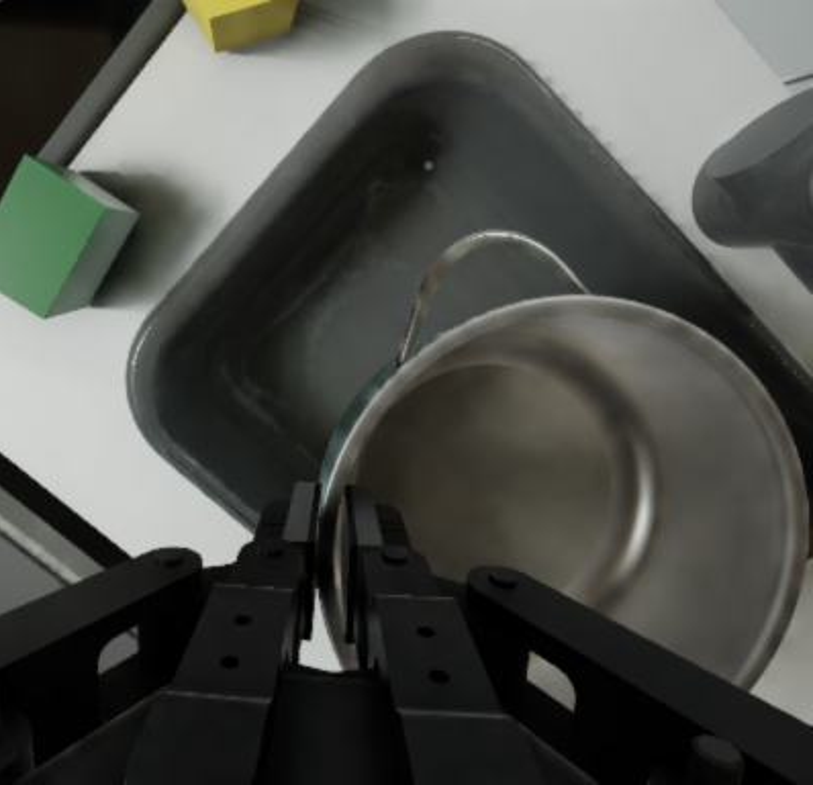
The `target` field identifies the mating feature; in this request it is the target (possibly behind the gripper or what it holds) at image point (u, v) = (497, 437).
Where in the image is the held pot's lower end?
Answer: [484, 495]

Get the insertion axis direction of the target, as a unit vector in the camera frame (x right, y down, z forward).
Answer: [0.01, -0.23, 0.97]

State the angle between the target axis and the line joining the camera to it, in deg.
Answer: 25

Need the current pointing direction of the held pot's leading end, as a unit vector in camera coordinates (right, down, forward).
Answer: [-0.07, -0.09, 0.99]

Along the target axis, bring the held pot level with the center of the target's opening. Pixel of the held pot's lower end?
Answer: [465, 469]

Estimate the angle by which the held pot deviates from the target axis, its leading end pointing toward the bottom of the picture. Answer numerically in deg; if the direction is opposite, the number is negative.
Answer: 8

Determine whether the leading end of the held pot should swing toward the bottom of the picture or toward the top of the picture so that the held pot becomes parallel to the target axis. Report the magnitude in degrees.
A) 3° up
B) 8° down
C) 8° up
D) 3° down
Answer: C

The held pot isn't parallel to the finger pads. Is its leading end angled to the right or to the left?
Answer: left

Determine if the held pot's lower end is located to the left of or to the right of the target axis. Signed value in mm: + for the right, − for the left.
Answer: -10.8

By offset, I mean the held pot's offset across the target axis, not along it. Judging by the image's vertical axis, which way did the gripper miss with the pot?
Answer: Down

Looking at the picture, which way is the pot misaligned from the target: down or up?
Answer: Down

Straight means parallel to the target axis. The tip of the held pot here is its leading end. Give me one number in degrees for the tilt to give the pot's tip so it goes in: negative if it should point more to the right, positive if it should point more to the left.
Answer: -5°

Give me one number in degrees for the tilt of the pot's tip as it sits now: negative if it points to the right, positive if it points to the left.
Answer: +5°

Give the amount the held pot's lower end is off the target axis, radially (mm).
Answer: 16.3
